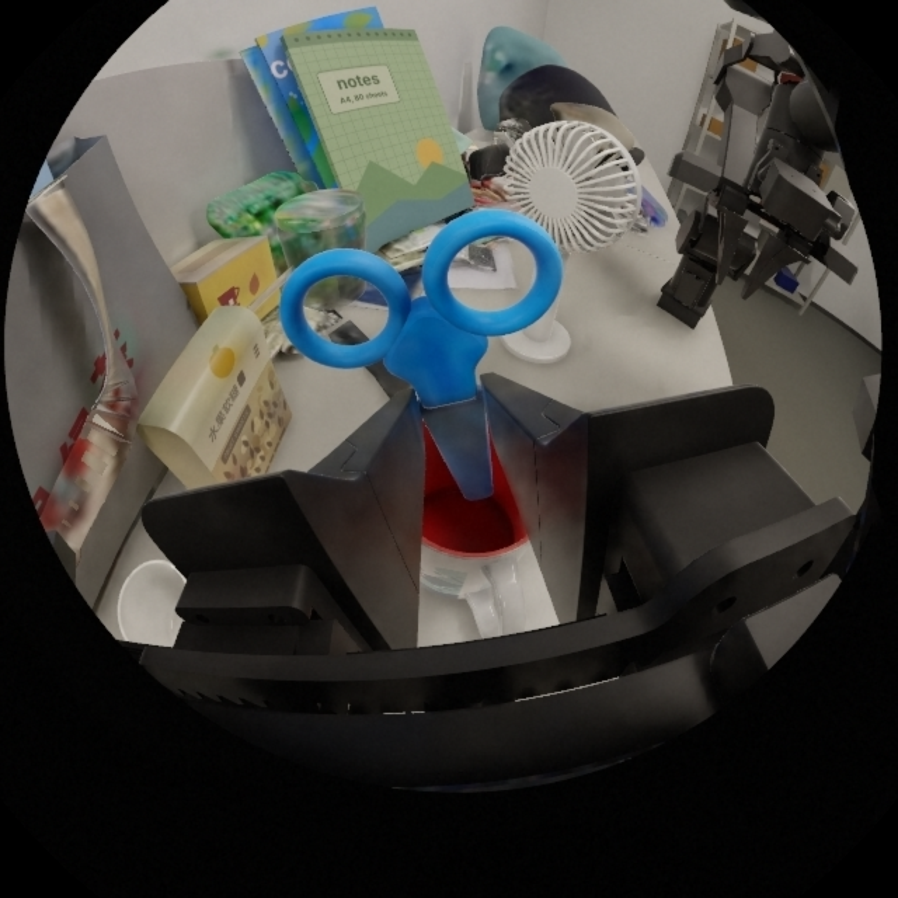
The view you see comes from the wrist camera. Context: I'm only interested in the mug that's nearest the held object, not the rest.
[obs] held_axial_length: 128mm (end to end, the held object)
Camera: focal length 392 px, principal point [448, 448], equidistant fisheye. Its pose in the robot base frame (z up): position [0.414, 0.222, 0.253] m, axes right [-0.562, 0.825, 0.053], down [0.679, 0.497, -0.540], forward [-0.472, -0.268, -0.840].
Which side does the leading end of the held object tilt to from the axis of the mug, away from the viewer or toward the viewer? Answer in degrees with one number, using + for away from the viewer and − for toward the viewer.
6
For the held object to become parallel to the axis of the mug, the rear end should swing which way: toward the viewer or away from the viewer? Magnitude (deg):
Away, 6°
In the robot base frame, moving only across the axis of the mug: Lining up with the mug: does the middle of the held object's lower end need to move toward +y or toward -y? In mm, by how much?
-y, 8.4 mm
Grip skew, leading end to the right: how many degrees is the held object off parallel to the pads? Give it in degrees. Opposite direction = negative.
2
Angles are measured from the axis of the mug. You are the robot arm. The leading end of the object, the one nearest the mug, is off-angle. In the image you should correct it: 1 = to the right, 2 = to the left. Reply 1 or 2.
2
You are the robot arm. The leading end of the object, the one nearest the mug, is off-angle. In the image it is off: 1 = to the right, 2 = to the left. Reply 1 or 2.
1
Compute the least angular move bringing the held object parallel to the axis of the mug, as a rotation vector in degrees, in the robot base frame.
[-10, -10, 0]
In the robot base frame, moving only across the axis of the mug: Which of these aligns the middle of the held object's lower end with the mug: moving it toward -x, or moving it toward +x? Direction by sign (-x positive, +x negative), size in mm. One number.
7.6
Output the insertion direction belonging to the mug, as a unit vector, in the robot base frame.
[0.00, 0.00, -1.00]
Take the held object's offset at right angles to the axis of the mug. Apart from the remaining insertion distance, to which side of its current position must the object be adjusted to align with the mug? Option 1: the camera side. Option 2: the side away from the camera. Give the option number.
2
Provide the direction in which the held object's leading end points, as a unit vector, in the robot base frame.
[-0.17, 0.17, -0.97]
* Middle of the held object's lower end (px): [479, 494]
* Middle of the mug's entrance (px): [472, 473]
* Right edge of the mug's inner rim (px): [552, 492]
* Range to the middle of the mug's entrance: 18.2 cm
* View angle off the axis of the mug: 30°
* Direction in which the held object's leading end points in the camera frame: [0.19, 0.50, 0.85]
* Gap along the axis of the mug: 0.6 mm
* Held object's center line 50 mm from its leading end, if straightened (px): [496, 429]
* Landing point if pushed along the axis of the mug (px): [479, 494]
